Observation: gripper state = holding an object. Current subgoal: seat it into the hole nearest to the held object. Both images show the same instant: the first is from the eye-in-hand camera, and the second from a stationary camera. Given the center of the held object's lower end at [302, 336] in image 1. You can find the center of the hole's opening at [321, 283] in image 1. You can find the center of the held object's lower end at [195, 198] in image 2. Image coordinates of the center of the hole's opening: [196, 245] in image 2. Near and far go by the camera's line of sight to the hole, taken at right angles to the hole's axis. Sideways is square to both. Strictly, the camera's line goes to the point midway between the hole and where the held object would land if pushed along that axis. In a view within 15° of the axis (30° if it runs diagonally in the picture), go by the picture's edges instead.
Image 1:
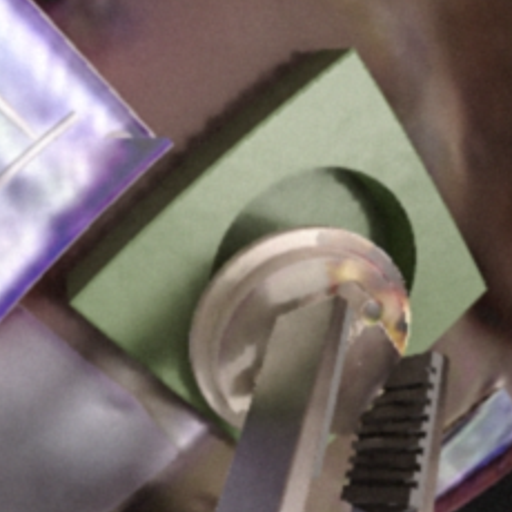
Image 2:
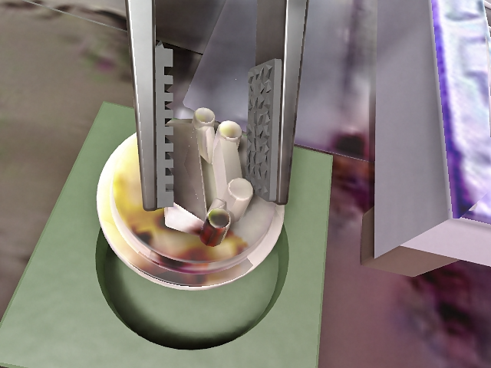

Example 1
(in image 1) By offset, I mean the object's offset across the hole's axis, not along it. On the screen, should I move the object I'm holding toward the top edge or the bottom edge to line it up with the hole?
top

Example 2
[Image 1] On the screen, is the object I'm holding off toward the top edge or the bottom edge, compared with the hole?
bottom

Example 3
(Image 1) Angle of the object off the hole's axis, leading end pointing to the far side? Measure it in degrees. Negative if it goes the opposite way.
5.1

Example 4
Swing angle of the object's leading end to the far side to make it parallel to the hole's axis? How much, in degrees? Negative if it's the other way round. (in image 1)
-5.1

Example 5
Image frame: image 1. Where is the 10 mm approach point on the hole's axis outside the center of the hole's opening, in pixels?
[337, 295]

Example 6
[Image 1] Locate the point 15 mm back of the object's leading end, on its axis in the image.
[321, 359]

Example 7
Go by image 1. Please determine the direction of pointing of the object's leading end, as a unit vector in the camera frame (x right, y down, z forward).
[-0.31, -0.42, 0.85]

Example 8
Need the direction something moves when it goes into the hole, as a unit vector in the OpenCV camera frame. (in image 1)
[-0.40, -0.43, 0.81]

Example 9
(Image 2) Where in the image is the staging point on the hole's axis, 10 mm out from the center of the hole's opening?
[197, 236]

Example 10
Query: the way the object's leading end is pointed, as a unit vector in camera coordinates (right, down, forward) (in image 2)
[-0.24, 0.47, 0.85]

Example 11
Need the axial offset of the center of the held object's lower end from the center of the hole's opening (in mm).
7

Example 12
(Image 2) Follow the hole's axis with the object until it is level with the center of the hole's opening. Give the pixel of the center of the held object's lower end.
[194, 206]

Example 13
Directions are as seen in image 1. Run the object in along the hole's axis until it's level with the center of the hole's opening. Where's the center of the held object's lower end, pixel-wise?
[292, 326]
